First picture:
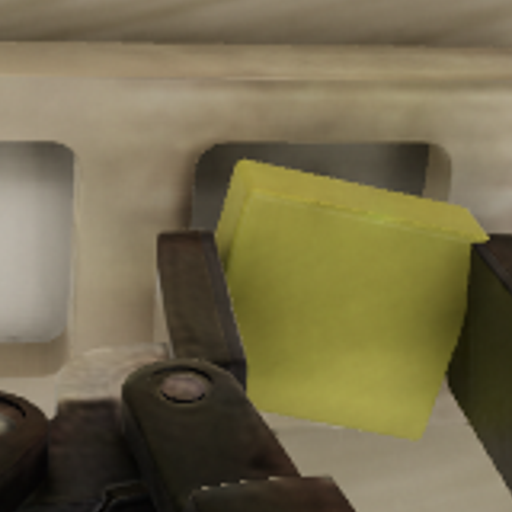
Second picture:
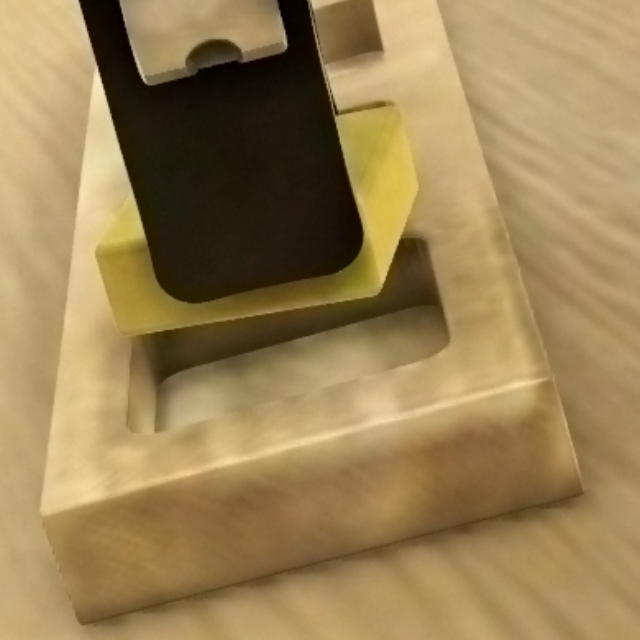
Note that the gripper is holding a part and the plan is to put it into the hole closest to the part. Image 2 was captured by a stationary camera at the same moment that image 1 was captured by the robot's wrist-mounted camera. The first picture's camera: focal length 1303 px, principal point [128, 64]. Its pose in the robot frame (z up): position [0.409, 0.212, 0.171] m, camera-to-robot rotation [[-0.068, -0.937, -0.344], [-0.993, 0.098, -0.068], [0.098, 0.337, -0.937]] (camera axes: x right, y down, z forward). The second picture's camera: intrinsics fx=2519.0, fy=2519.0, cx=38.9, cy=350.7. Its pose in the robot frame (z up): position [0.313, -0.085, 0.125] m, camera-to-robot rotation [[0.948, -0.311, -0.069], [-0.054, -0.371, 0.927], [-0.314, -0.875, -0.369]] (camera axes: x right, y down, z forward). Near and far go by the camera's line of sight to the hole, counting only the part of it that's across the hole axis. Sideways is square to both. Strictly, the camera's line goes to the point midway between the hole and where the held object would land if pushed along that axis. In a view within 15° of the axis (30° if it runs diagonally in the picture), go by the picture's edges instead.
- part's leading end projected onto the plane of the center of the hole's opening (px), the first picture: [308, 254]
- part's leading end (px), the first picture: [321, 281]
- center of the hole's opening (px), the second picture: [282, 330]
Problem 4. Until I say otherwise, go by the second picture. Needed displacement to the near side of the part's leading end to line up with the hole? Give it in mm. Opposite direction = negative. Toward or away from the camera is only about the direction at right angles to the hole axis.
0.9
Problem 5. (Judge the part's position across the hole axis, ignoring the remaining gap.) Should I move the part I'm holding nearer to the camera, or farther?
I should move it nearer.
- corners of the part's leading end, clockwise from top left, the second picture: [178, 233], [421, 190], [382, 297], [116, 341]
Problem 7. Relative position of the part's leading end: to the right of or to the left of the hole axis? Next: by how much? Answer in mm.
right, 1.3 mm
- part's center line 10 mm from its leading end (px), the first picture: [337, 318]
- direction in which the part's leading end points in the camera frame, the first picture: [-0.06, -0.30, 0.95]
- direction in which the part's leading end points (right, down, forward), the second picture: [0.27, 0.90, 0.34]
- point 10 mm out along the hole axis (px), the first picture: [332, 299]
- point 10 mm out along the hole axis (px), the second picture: [257, 250]
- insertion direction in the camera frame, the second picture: [0.31, 0.87, 0.37]
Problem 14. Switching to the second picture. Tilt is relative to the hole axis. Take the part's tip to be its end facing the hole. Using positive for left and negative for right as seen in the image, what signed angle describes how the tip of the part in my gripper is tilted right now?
2°
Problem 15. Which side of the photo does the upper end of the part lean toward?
The right.
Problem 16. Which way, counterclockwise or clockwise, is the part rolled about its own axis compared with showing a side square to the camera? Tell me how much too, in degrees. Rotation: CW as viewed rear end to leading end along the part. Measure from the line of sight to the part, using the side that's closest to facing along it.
clockwise, 16°
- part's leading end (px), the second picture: [274, 263]
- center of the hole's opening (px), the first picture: [314, 262]
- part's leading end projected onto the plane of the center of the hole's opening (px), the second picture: [292, 323]
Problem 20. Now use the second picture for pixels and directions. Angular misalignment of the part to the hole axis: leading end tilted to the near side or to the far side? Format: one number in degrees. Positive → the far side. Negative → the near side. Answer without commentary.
-2
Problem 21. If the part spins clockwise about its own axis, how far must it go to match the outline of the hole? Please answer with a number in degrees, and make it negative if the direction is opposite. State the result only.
-11
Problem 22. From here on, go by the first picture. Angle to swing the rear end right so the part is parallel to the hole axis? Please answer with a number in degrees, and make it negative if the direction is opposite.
1
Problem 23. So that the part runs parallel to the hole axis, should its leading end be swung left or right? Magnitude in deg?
left, 1°
